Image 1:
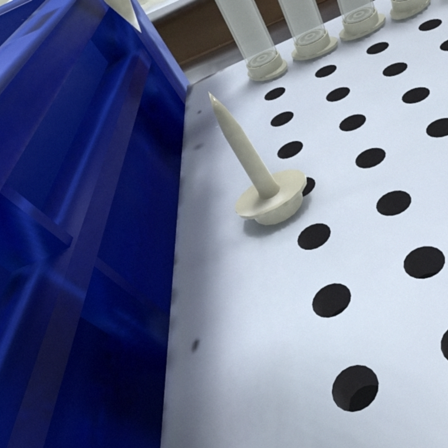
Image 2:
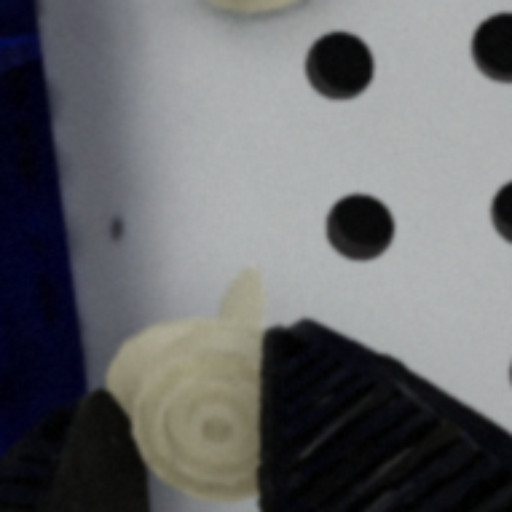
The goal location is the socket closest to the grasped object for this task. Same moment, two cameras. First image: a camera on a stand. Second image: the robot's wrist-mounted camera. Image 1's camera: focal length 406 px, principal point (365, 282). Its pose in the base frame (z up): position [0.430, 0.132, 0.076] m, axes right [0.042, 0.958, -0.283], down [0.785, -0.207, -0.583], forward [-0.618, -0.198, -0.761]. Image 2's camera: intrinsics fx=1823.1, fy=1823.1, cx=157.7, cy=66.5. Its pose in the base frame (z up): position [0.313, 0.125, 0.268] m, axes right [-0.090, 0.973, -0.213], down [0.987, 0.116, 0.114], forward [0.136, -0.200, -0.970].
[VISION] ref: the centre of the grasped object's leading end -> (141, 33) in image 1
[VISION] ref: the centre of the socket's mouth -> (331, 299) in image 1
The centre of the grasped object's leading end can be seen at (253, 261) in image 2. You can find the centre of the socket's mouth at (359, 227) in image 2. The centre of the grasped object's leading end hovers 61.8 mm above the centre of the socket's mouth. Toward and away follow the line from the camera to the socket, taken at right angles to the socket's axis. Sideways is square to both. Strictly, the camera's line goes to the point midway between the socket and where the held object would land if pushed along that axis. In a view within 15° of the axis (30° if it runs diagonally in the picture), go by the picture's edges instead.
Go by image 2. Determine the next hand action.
Swing the grasped object's tail end 4° left and 12° up in the image, pivoting on its leading end. Shift the grasped object 6.0 mm right and 8.2 mm down in the image. Then guide it straight in.
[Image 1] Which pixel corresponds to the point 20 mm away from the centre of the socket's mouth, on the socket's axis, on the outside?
(298, 247)
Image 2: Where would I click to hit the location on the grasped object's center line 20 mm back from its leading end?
(235, 340)
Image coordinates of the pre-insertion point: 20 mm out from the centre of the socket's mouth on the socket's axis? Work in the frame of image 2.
(344, 256)
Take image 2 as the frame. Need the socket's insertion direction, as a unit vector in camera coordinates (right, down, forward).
[0.21, -0.11, 0.97]
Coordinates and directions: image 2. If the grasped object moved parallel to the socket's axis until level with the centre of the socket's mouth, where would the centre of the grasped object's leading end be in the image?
(320, 171)
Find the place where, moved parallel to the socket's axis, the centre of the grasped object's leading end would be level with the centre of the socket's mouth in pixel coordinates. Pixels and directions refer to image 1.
(307, 281)
